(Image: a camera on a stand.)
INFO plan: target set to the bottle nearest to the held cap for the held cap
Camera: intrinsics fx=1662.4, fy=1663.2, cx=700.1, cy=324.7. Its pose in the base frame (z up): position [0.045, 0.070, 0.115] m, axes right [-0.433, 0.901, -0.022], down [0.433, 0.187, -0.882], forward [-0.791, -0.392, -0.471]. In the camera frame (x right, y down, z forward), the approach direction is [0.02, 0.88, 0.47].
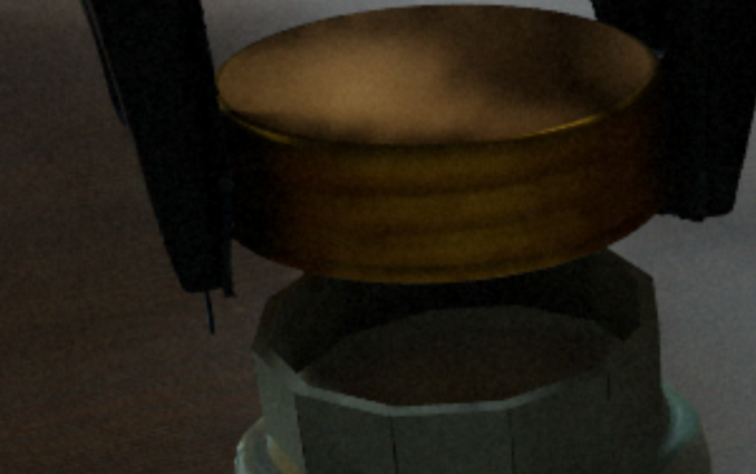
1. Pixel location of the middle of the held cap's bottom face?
(446, 186)

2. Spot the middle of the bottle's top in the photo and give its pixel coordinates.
(459, 311)

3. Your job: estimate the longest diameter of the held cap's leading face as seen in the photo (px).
458 px

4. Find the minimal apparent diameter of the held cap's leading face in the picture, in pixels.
176 px

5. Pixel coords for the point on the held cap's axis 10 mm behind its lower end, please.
(438, 82)

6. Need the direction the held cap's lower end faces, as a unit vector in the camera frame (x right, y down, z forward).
[0.00, 0.89, 0.46]

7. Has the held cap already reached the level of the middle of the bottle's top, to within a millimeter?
No

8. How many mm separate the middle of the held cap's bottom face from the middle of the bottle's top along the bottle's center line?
6.9 mm

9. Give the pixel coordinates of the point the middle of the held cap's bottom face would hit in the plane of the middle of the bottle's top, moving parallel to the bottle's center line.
(453, 254)

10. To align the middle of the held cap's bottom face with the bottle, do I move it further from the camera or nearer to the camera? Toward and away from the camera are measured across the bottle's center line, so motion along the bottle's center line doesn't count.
Nearer

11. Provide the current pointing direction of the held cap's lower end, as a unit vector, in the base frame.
[0.02, -0.02, -1.00]

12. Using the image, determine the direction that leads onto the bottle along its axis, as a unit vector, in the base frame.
[0.00, 0.00, -1.00]

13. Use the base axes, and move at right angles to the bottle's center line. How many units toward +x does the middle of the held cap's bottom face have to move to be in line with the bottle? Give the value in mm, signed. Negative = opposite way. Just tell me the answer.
+9.5

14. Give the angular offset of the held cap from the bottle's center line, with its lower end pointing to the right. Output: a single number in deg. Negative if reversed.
-1

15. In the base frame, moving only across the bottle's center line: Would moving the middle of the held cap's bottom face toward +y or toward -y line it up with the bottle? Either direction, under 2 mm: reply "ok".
+y

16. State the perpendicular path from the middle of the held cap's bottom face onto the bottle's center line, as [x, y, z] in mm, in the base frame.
[9.5, 6.8, 0.0]
